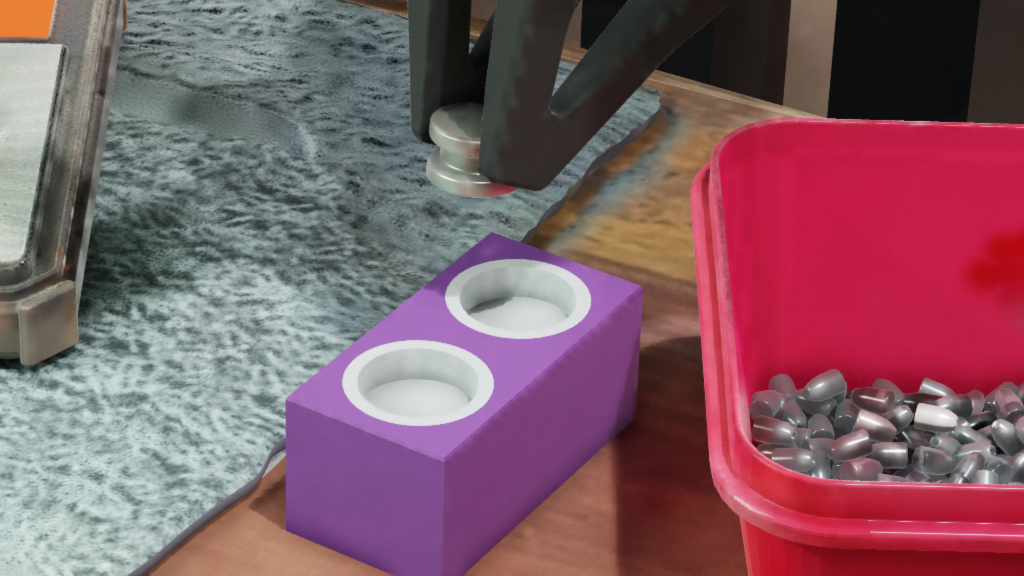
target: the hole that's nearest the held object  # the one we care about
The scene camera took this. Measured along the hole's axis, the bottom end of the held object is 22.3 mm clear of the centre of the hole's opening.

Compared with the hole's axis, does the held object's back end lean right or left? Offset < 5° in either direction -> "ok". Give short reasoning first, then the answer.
Bottom at (474, 177)
10 mm back along its center line: (478, 125)
If it were straight, that would be at (475, 127)
The difference has a component of 2.7 px right
At about 5.79 px/mm, that's 2.7 / 5.79 = 0.5 mm
Its back end leans asin(0.5 / 10) = 3° that way, so its bottom points left
So: ok
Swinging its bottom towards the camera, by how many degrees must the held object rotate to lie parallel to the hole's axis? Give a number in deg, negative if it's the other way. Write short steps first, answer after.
Bottom at (474, 177)
10 mm back along its center line: (478, 125)
If it were straight, that would be at (475, 127)
The difference has a component of 2.8 px farther from the camera
At about 2.93 px/mm, that's 2.8 / 2.93 = 1.0 mm
Its back end leans asin(1.0 / 10) = 6° that way, so its bottom points closer to the camera
So: -6
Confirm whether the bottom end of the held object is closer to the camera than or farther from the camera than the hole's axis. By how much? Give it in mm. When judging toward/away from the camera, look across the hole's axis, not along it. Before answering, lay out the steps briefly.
Bottom at (474, 177), hole at (518, 298)
Gap along the axis ≈ 22.3 mm
Pushed straight in, it lands at (471, 285)
Its miss has a component of 11.5 px farther from the camera
Scale that way ≈ 3.07 px/mm
Offset = 11.5 / 3.07 = 3.7 mm
So: farther, 3.7 mm
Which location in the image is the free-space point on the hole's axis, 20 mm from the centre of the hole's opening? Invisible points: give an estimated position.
(521, 201)
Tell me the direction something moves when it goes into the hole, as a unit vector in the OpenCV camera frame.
[-0.03, 0.84, 0.54]
